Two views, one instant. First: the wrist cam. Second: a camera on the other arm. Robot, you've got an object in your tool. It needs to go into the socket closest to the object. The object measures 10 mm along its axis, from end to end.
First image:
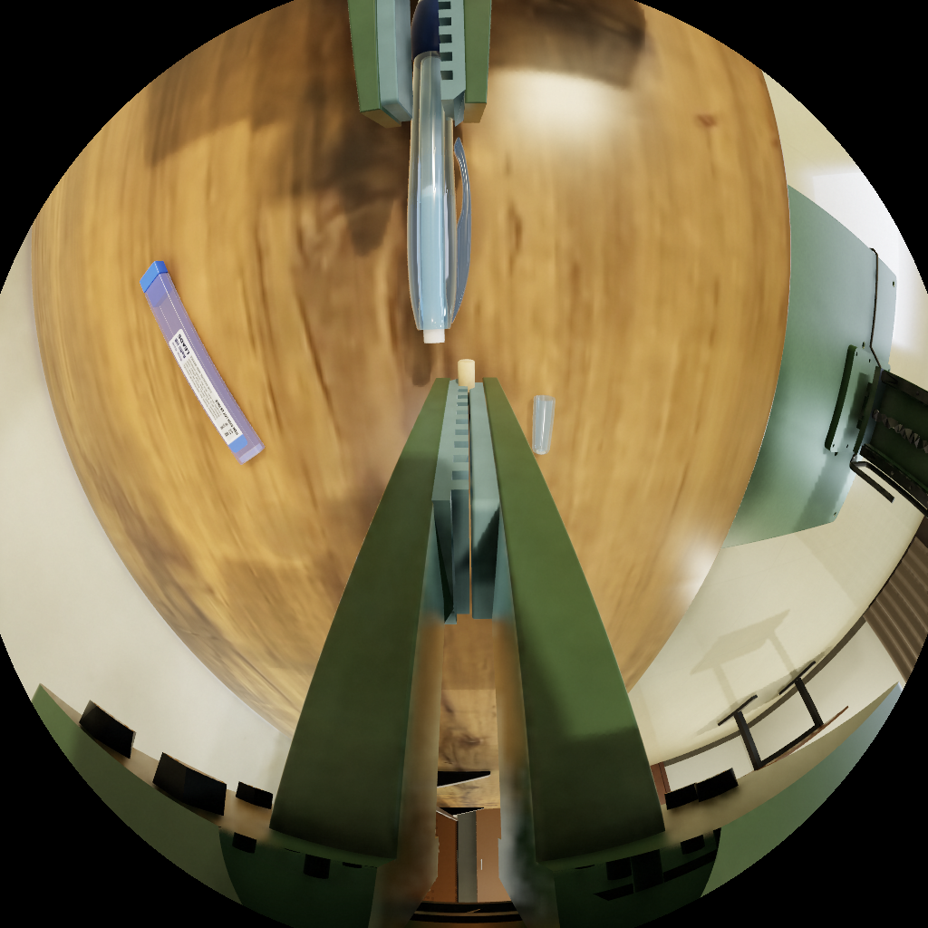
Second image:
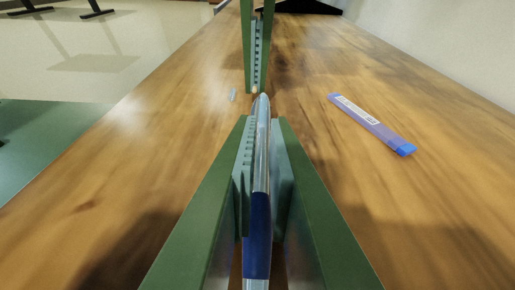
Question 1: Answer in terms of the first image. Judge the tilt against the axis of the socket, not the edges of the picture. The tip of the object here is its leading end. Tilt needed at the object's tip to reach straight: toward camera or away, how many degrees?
Away, 6°
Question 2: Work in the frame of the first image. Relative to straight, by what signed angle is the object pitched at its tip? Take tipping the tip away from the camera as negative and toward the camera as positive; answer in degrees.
+6°
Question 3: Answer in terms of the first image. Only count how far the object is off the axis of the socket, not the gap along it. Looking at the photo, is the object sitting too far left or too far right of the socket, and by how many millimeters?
Too far right, 6.6 mm
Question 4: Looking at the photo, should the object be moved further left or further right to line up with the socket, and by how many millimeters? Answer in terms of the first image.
Further left, 6.6 mm
